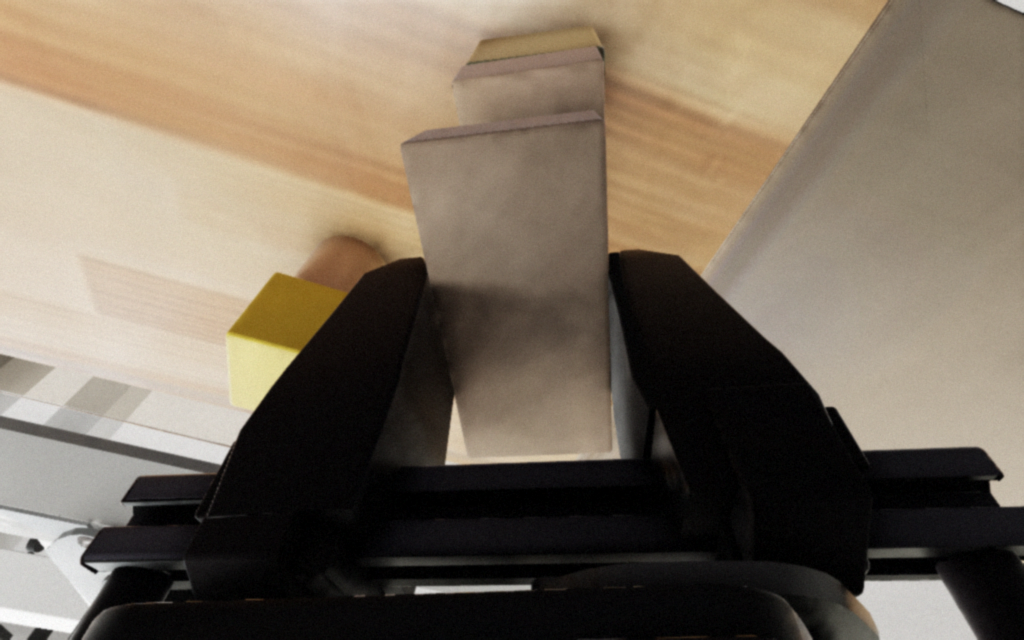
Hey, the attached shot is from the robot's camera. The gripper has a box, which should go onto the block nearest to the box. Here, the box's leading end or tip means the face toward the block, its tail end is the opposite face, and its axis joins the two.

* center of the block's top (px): (534, 149)
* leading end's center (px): (526, 285)
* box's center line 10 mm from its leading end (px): (523, 309)
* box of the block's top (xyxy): [448, 57, 607, 221]
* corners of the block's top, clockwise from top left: (448, 79), (605, 57), (607, 208), (477, 221)
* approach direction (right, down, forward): [0.05, -0.63, 0.77]
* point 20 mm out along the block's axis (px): (532, 189)
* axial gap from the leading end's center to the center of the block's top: 24 mm
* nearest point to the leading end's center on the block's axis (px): (532, 198)
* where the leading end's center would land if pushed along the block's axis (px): (528, 227)

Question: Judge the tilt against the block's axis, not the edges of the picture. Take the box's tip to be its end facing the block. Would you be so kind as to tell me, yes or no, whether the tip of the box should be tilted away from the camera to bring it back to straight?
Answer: No

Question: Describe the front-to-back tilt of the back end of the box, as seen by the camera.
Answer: Leaning toward the camera

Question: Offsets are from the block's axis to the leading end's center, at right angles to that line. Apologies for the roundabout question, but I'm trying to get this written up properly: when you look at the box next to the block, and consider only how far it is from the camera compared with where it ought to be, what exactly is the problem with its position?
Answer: It's too far from the camera

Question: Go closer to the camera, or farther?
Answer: Closer.

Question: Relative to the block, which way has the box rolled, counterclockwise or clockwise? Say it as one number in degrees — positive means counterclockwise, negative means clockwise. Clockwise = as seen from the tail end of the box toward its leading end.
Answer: 0

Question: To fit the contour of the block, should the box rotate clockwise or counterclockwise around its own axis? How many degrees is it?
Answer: 0 degrees
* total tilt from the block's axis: 11 degrees
